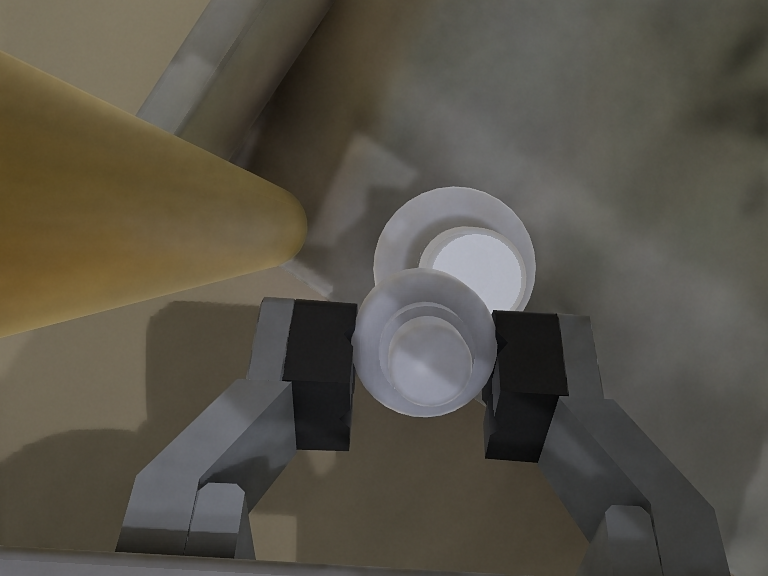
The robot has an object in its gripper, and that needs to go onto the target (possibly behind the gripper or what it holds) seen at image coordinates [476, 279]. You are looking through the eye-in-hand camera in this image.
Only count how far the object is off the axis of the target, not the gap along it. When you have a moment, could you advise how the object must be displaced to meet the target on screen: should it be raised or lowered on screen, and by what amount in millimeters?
Raised, 8.8 mm
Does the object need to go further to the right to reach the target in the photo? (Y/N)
Y
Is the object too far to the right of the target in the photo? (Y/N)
N
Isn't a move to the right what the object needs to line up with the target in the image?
Yes
